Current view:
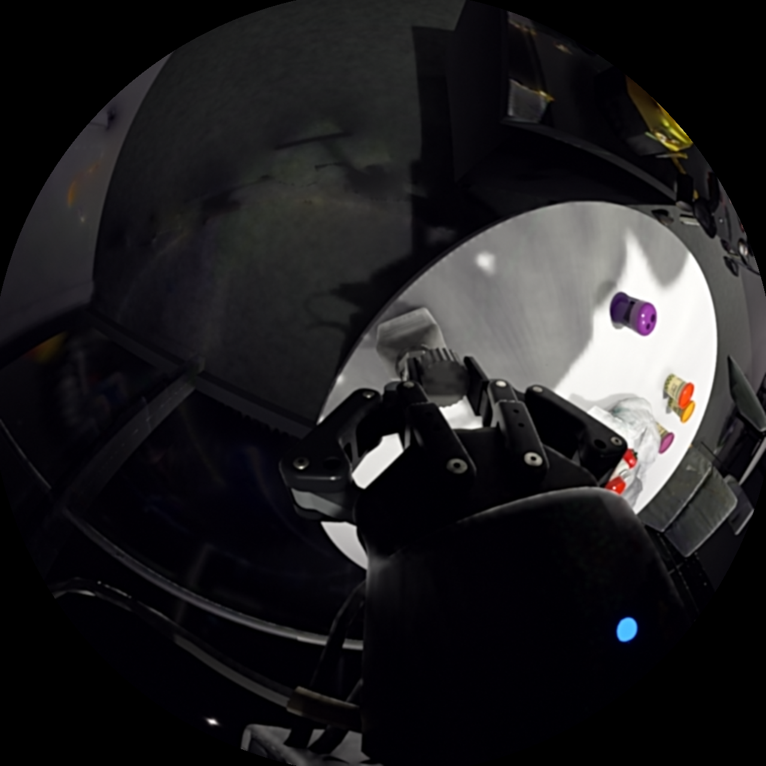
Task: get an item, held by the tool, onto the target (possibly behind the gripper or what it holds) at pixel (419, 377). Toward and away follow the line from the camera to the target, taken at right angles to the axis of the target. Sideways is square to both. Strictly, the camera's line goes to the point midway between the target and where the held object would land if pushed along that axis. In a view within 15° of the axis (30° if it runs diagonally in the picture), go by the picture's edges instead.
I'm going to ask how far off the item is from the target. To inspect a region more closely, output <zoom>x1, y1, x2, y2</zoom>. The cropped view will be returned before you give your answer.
<zoom>380, 300, 520, 440</zoom>
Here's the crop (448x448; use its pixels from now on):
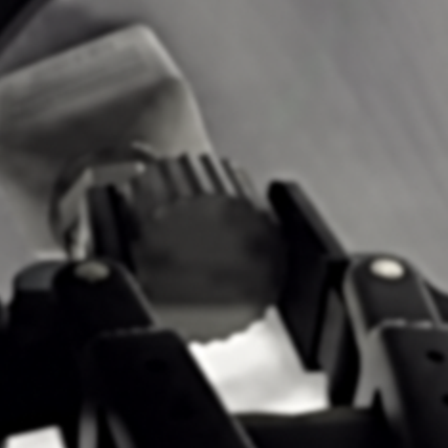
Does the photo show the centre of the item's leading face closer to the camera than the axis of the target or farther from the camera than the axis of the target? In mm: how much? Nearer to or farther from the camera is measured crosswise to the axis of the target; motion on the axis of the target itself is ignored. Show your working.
Leading end at (188, 229), target at (126, 248)
Gap along the axis ≈ 8.9 mm
Pushed straight on, it lands at (180, 210)
Its miss has a component of 18.9 px closer to the camera
Scale that way ≈ 4.26 px/mm
Offset = 18.9 / 4.26 = 4.4 mm
=> 4.4 mm closer
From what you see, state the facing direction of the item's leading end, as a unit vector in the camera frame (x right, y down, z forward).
[0.01, -0.47, 0.88]
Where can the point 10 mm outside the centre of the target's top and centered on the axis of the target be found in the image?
(132, 270)
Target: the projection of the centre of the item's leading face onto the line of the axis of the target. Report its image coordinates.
(131, 268)
